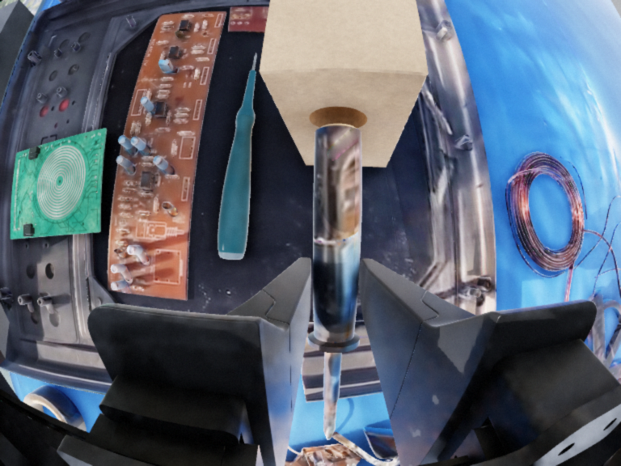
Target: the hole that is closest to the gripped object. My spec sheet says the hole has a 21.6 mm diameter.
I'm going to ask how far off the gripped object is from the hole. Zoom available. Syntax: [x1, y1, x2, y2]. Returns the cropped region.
[190, 70, 450, 330]
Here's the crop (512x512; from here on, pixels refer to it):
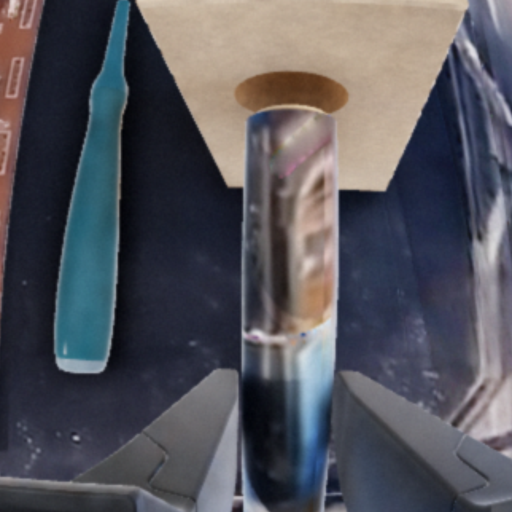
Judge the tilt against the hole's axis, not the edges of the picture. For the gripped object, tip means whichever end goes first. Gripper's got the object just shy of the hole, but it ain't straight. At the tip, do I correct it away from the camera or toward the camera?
Away
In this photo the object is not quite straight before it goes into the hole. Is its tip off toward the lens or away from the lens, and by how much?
Toward the lens, 5.5°
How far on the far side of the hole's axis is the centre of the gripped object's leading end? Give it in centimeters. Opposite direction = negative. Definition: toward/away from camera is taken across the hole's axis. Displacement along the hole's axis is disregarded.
+0.06
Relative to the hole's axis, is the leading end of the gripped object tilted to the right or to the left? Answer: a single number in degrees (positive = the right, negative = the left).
-1.0
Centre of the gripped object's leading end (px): (291, 115)
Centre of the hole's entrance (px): (291, 96)
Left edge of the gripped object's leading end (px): (245, 115)
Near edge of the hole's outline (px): (291, 71)
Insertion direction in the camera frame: [0.04, -1.00, 0.05]
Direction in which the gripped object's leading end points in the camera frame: [0.02, -1.00, -0.04]
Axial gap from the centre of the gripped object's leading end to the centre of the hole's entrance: 0.36 cm
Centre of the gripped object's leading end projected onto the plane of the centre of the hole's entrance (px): (291, 98)
